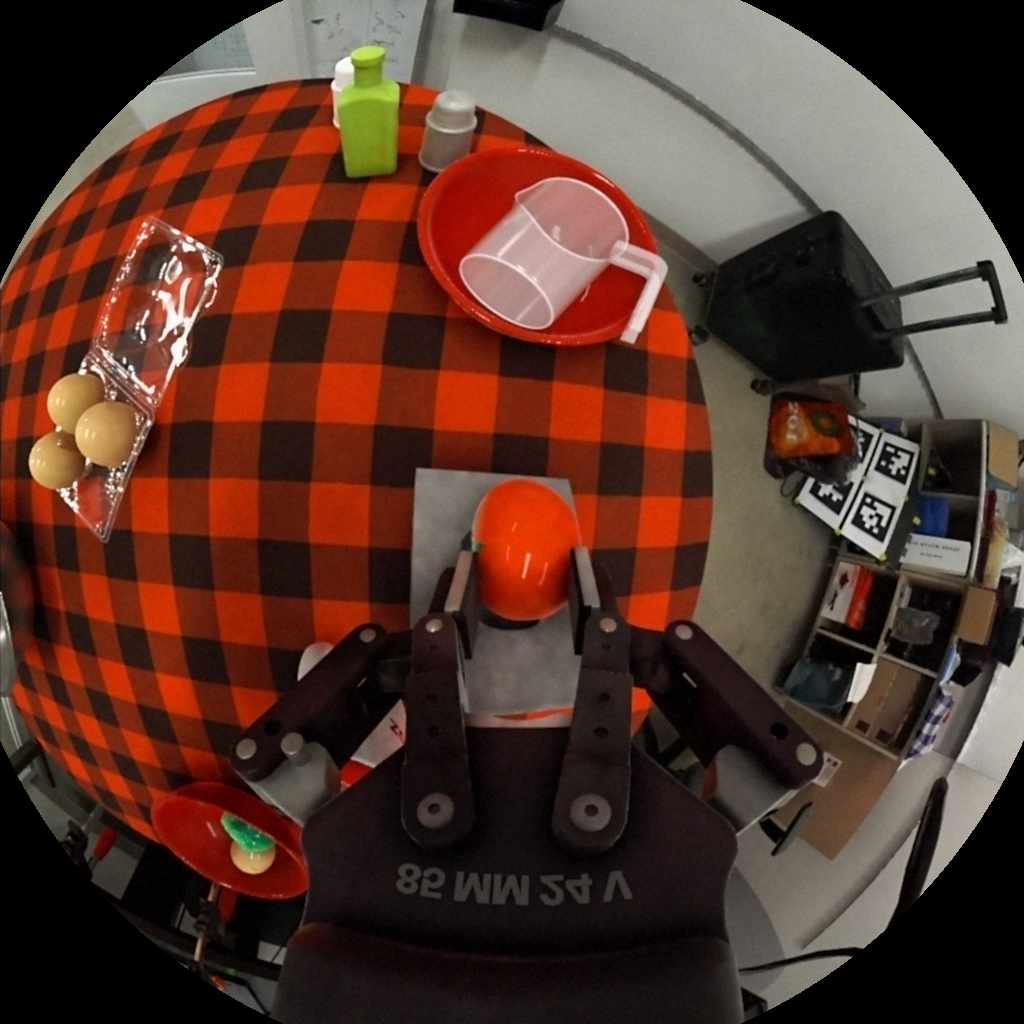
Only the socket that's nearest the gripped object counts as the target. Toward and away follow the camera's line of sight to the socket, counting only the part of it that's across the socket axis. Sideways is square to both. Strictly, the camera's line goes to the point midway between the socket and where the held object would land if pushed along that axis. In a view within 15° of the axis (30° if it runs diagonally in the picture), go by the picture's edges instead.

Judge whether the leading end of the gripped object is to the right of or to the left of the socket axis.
right

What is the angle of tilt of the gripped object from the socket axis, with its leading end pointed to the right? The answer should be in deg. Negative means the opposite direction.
7

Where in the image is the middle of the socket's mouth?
(510, 563)

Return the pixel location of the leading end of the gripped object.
(524, 551)

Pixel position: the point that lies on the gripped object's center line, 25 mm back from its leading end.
(534, 518)

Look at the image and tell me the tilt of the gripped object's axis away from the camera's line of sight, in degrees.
29°

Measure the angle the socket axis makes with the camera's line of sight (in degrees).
29°

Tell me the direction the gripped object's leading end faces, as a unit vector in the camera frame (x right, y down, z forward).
[-0.12, 0.55, 0.82]

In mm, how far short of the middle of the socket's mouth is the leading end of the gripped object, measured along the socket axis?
15.6 mm

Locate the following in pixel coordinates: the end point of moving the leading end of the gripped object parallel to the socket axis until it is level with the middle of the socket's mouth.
(514, 566)
